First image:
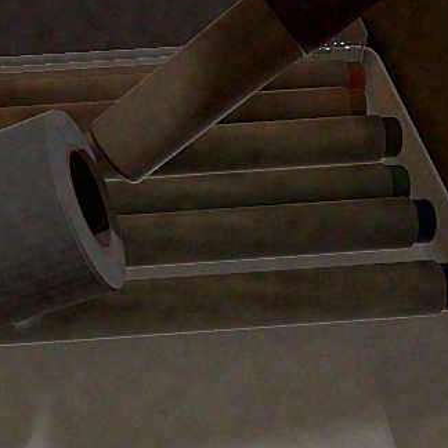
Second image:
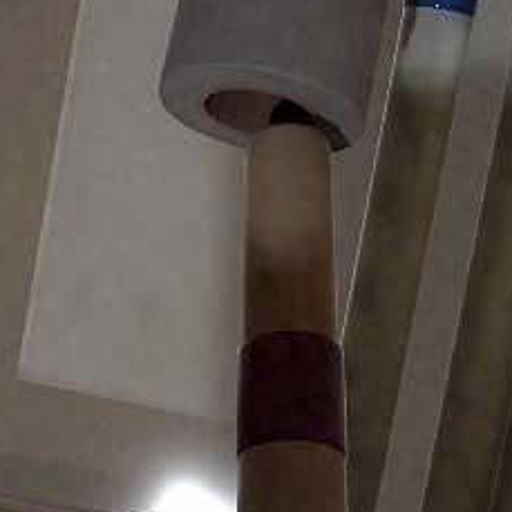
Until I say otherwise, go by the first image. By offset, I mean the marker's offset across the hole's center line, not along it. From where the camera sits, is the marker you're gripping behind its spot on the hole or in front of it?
Behind
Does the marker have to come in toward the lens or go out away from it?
in
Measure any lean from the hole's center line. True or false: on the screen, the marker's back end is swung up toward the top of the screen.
True
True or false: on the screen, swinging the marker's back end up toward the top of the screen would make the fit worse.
True
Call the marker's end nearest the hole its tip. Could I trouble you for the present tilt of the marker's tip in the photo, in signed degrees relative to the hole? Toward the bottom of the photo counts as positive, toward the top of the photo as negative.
+18°
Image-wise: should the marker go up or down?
Down
